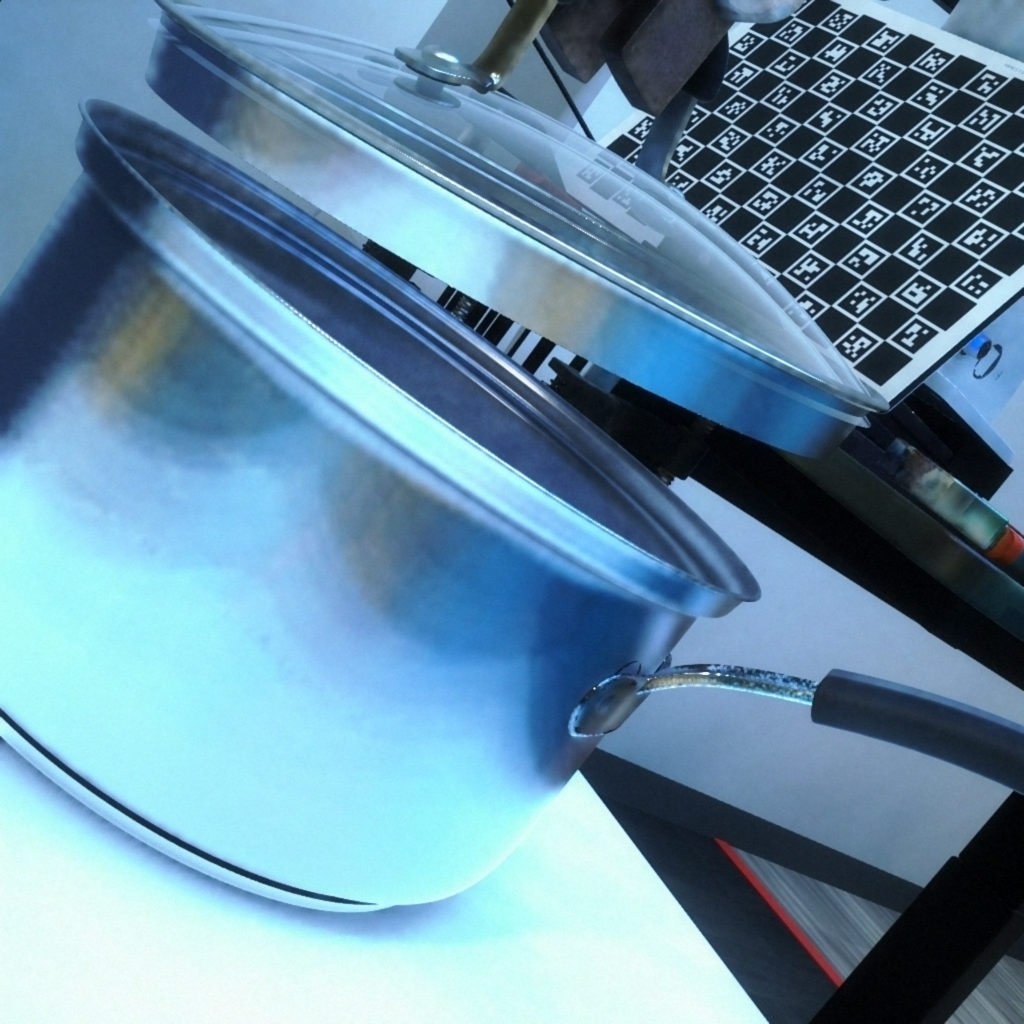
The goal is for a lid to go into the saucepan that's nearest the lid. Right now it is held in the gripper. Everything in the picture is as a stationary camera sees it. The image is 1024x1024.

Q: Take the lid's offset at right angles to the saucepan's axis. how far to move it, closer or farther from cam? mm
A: farther, 11.8 mm
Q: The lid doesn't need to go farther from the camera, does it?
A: Yes, it does.
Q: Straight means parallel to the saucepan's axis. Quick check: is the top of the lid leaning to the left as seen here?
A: Yes.
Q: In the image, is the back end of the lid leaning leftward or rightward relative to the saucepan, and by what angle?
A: Leftward, 7.4°
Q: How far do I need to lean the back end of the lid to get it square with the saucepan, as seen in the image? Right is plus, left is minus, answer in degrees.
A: 7.4°
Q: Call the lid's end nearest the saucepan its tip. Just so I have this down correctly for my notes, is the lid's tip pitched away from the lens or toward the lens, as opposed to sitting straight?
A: Away
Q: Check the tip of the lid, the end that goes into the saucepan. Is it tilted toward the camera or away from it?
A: Away from it
